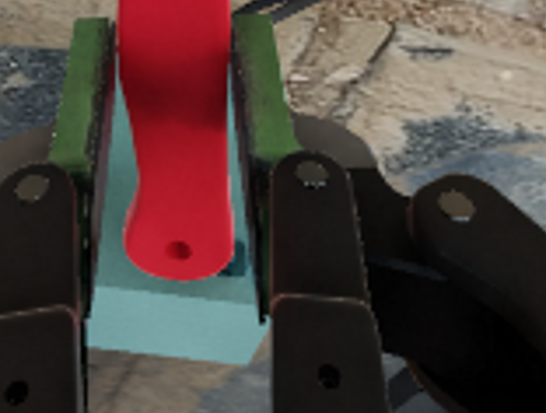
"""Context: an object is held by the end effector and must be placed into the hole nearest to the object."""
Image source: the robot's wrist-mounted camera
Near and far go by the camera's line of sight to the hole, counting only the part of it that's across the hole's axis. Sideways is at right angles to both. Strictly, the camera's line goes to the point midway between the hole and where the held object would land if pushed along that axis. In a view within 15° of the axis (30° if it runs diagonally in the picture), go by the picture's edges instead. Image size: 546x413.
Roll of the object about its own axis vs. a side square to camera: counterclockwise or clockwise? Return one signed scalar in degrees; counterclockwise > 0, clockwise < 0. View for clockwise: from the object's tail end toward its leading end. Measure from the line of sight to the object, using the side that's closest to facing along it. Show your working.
Across its leading end, its midline runs from (155, 265) to (203, 267)
Square to the camera, that would run from (155, 267) to (203, 265)
So it's rolled about 5° clockwise
Answer: -5
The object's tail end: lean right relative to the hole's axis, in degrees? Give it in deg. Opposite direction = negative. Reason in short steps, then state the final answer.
Leading end at (179, 266)
50 mm back along its center line: (174, 132)
If it were straight, that would be at (226, 152)
The difference has a component of 56.0 px left
At about 4.93 px/mm, that's 56.0 / 4.93 = 11.4 mm
Its tail end leans asin(11.4 / 50) = 13° that way, so its leading end points right
Answer: -13
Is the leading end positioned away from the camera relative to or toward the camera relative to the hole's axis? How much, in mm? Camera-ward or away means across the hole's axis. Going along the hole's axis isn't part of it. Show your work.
Leading end at (179, 266), hole at (196, 252)
Gap along the axis ≈ 13.1 mm
Pushed straight in, it lands at (169, 291)
Its miss has a component of 47.9 px toward the camera
Scale that way ≈ 4.12 px/mm
Offset = 47.9 / 4.12 = 11.6 mm
Answer: 11.6 mm toward
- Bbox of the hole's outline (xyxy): [144, 226, 247, 278]
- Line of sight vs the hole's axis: 27°
